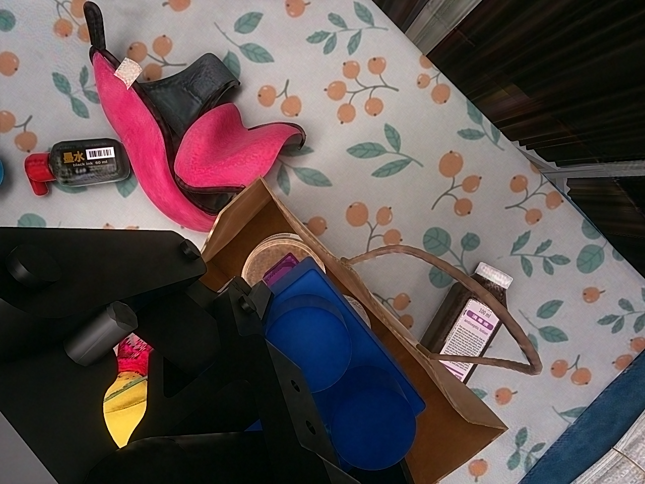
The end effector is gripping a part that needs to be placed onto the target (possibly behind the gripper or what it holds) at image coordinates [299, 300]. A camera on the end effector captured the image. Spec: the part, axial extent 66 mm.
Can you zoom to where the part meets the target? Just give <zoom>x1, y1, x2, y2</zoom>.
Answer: <zoom>150, 144, 490, 484</zoom>
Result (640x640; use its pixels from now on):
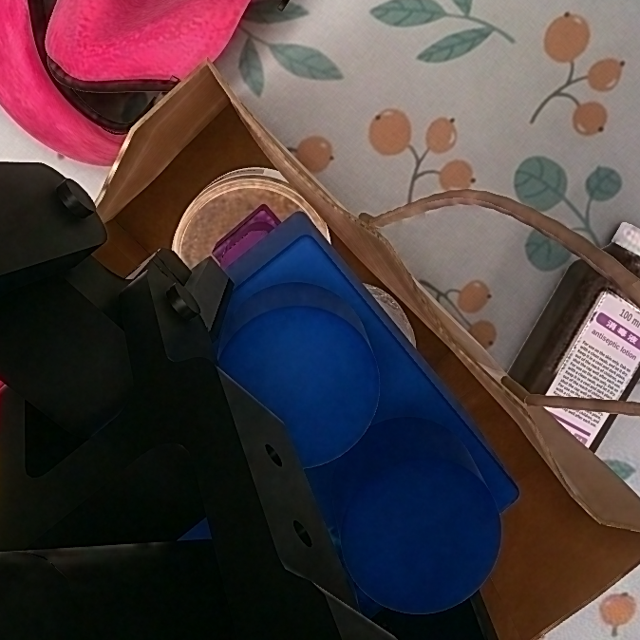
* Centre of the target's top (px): [281, 294]
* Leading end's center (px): [279, 404]
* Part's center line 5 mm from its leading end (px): [279, 413]
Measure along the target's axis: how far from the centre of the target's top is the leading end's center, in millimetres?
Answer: Hard to tell from nearly end-on: roughly 136 to 170 mm. A look from the side would settle it.
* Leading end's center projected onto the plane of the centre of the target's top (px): [282, 258]
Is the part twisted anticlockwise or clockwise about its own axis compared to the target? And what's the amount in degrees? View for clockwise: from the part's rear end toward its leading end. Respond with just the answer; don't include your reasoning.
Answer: 1° clockwise
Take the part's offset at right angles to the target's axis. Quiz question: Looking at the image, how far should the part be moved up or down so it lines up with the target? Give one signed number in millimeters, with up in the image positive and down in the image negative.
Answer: -15.2 mm
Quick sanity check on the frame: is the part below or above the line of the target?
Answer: Above
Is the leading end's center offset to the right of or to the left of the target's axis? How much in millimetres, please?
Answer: 0.4 mm right
